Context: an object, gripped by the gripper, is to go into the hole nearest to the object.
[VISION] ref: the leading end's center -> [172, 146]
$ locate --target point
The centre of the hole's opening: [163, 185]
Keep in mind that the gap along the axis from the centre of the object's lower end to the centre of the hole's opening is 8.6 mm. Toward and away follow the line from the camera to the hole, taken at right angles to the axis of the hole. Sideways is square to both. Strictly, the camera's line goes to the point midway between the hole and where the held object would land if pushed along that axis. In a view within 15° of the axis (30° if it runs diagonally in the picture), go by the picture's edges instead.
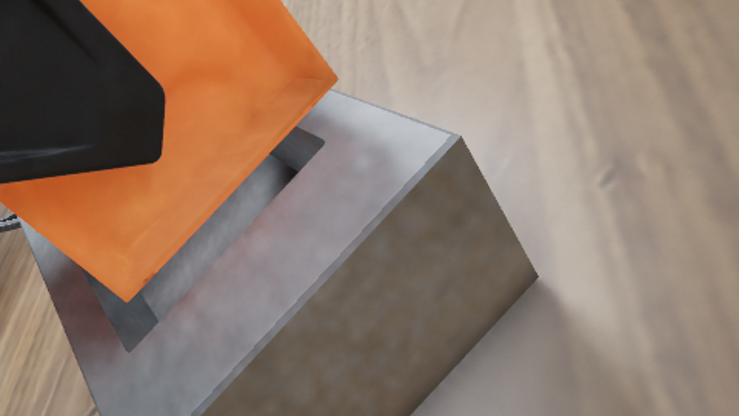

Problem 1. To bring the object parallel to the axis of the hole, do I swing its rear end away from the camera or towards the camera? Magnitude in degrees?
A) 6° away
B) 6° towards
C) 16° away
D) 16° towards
B
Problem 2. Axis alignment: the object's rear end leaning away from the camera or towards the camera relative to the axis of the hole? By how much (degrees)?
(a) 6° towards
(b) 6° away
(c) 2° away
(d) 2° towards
b
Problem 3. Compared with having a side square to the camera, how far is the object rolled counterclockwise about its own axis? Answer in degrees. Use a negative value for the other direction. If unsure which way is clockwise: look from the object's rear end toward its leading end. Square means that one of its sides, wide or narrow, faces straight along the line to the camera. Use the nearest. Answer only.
+5
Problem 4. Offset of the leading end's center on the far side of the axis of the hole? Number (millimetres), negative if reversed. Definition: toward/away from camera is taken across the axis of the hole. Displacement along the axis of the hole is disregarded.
-3.9
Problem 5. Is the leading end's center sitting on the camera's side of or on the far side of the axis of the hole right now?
camera's side
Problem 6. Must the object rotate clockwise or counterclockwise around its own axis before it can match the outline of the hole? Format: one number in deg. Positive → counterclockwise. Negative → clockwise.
0
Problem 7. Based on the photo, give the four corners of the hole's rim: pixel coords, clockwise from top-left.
[186, 72], [327, 141], [128, 355], [52, 215]
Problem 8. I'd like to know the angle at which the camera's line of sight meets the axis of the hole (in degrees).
53°
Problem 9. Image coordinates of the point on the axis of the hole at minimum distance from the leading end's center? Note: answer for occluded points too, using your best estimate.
[140, 164]
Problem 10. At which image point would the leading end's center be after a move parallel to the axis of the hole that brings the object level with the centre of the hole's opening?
[194, 168]
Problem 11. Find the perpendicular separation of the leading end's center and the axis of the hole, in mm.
8.9 mm
